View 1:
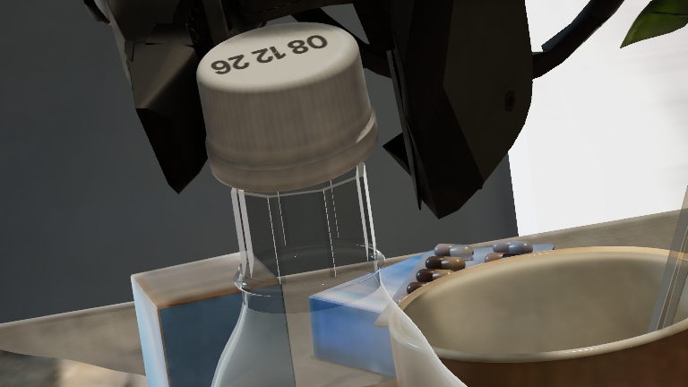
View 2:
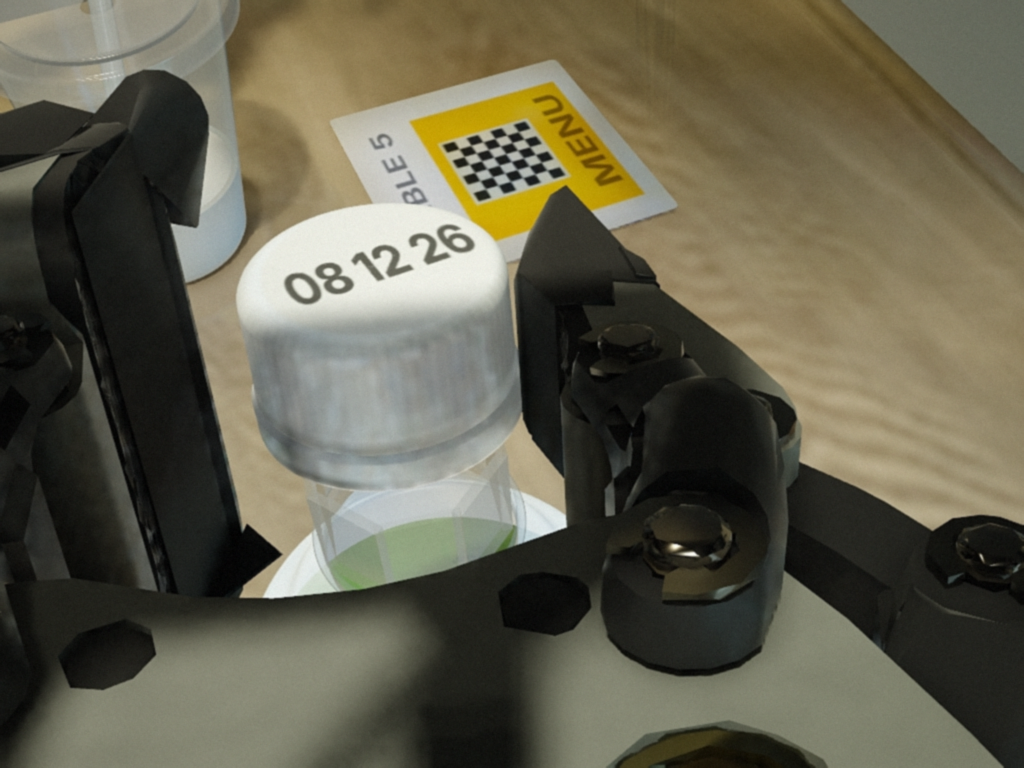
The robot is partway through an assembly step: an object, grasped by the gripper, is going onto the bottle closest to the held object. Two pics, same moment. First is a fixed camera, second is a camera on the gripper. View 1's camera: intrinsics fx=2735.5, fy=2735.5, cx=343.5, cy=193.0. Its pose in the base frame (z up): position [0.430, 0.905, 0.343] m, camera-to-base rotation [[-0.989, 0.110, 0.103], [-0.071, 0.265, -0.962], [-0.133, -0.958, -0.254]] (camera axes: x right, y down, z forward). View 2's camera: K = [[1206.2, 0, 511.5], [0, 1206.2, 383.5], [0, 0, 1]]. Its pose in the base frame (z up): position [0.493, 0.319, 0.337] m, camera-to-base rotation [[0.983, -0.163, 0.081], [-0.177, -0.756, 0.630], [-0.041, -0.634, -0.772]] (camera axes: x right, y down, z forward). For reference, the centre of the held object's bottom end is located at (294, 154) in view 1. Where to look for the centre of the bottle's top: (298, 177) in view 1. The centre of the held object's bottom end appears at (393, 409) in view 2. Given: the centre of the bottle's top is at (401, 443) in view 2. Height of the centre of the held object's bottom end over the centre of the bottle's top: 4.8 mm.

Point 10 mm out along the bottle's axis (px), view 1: (290, 125)
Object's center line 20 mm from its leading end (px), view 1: (276, 57)
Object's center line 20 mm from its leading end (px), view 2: (371, 273)
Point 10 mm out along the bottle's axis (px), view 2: (391, 392)
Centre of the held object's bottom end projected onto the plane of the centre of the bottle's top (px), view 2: (397, 433)
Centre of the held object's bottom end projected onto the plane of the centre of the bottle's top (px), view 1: (298, 179)
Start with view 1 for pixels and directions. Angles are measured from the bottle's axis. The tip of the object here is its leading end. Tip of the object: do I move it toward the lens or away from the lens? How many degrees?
Toward the lens, 11.1°
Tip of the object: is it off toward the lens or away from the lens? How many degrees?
Away from the lens, 11.1°
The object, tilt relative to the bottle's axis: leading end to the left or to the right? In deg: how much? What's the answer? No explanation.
Right, 2.4°
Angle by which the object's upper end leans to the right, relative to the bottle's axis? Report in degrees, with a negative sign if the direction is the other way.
-2.4
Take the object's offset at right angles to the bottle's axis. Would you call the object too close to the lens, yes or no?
Yes
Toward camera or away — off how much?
1.7 mm toward the camera.
